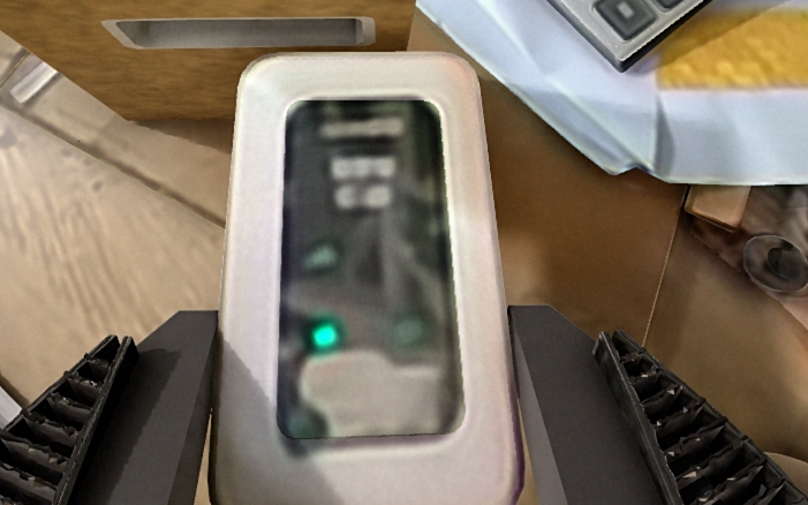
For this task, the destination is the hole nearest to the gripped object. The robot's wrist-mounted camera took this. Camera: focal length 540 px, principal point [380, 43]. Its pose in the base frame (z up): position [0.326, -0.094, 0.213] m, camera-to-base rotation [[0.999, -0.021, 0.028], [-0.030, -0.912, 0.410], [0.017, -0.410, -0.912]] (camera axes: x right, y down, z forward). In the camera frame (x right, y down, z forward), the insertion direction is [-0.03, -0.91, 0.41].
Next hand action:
Move the gripped object 30 mm left. Then guide it straight in.
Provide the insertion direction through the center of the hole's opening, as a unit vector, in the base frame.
[0.00, 1.00, 0.00]
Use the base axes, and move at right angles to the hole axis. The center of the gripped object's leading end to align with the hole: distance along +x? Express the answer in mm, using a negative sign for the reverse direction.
-30
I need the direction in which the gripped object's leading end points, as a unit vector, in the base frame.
[0.00, 1.00, 0.03]
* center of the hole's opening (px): [245, 33]
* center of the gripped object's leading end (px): [358, 57]
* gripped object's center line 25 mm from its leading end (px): [360, 151]
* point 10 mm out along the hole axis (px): [242, 68]
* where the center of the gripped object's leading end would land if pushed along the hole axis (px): [358, 36]
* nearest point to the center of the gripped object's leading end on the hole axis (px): [243, 55]
